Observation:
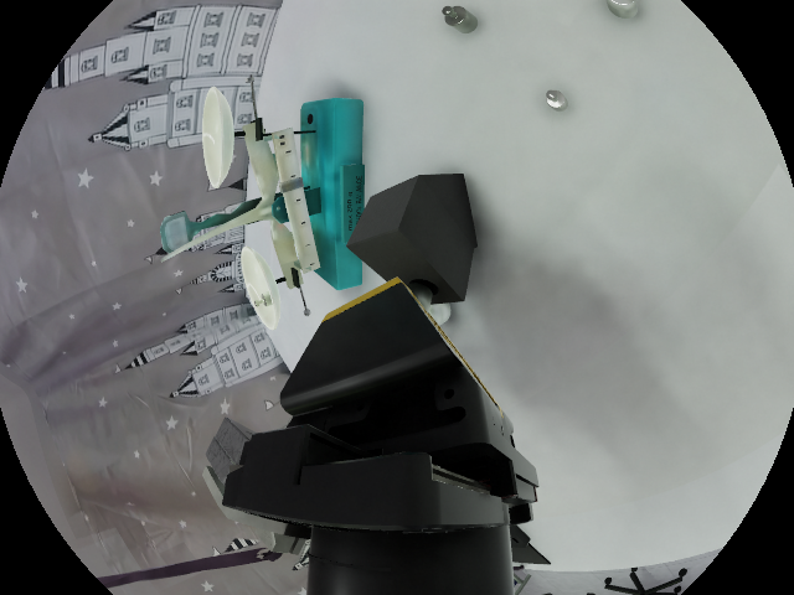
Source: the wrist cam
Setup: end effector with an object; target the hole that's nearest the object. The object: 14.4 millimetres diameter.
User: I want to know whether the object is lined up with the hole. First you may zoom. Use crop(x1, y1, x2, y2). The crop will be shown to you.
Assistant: crop(350, 220, 480, 350)
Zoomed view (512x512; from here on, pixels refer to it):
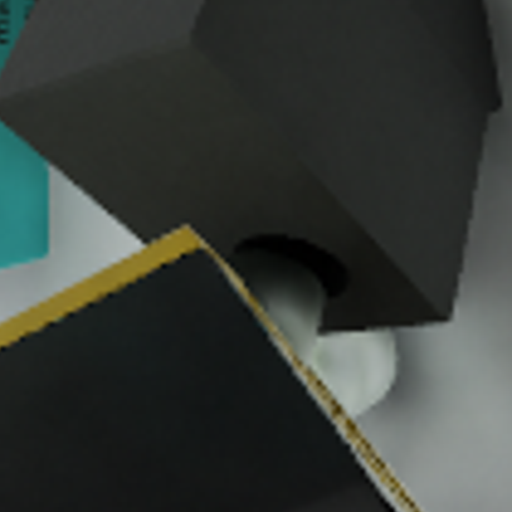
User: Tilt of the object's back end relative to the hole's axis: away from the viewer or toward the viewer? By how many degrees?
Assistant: toward, 10°
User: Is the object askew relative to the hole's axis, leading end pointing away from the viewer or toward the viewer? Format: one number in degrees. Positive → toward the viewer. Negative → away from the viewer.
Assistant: -10
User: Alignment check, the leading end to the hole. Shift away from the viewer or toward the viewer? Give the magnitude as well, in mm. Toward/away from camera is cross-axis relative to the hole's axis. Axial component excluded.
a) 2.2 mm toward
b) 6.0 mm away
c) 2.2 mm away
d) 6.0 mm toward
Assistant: a
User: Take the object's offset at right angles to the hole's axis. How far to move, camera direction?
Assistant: 2.2 mm toward the camera.
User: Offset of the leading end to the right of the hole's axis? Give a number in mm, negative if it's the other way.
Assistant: -1.9
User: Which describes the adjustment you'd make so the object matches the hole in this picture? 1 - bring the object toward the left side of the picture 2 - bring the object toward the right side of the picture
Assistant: 2
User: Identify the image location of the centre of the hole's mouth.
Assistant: [290, 268]
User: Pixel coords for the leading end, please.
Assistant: [270, 286]
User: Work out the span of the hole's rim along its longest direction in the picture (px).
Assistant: 121 px
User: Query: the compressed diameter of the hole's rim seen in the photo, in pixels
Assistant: 59 px
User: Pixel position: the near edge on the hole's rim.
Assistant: [299, 238]
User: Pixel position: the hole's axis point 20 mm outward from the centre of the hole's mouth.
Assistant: [250, 413]
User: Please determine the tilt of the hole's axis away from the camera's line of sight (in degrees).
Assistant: 61°
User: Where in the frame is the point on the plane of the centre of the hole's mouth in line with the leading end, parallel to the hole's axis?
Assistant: [273, 272]
